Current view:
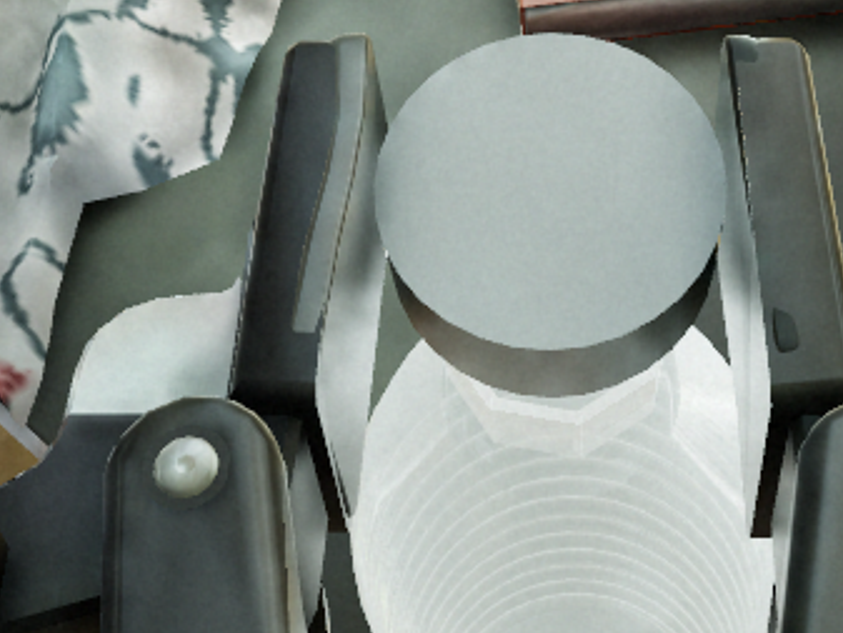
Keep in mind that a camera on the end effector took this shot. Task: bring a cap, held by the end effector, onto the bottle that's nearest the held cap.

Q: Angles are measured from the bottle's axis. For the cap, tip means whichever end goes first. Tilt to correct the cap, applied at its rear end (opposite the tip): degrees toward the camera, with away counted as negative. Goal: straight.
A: -7°

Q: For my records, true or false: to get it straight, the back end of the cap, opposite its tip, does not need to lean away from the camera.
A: False

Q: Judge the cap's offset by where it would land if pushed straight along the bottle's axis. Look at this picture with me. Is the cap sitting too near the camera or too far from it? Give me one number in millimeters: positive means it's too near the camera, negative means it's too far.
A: +6 mm

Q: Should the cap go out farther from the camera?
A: Yes
